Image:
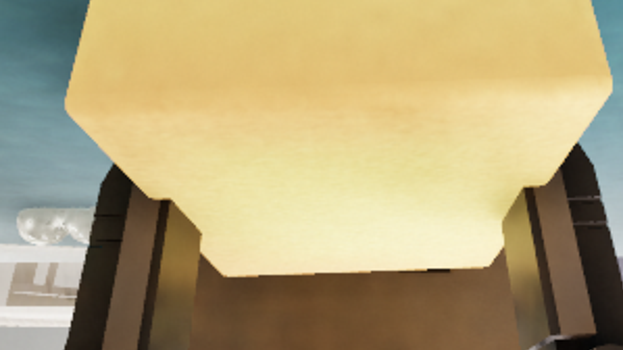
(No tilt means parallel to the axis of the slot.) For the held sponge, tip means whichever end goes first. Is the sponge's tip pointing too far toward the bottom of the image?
Yes

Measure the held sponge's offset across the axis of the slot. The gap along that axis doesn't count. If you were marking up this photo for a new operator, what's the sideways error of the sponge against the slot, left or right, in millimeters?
Right, 6 mm

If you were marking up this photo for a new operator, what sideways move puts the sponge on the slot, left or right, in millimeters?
Left, 6 mm

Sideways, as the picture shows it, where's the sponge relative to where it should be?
Too far right

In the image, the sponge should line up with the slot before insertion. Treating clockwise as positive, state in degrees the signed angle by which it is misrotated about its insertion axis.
-3°

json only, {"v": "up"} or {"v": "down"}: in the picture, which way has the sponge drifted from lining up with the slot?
{"v": "down"}

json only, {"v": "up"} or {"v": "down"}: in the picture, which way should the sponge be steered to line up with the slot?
{"v": "up"}

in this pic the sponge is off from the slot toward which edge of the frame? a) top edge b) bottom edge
b
